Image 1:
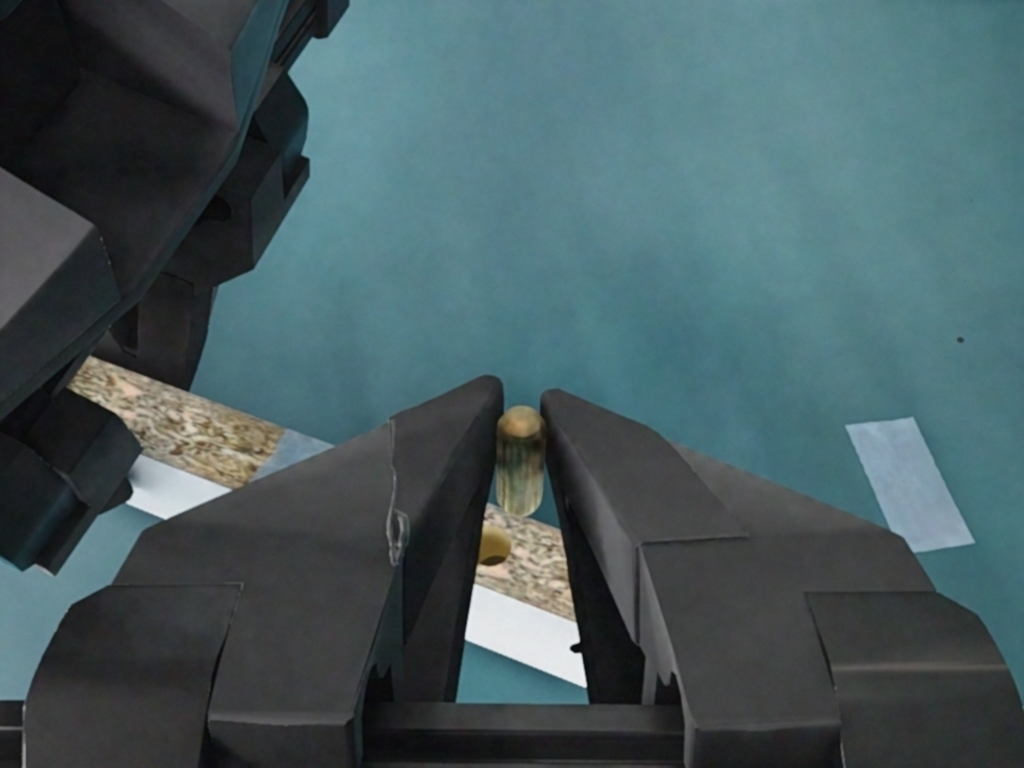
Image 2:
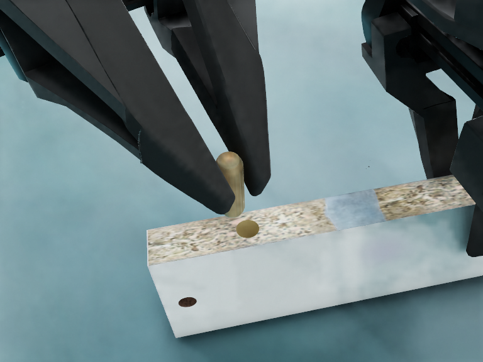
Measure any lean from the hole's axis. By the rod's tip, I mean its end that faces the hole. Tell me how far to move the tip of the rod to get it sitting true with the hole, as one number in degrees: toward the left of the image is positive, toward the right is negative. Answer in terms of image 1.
-6°
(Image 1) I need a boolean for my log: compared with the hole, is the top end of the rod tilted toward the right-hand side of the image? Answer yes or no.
yes
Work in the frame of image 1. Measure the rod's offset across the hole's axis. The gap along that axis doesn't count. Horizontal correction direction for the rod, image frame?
left
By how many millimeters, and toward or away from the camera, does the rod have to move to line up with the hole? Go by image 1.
1.1 mm toward the camera.
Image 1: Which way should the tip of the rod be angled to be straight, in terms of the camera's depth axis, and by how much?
Away from the camera, 8°
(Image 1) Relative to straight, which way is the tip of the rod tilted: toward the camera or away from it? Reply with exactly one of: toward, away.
toward
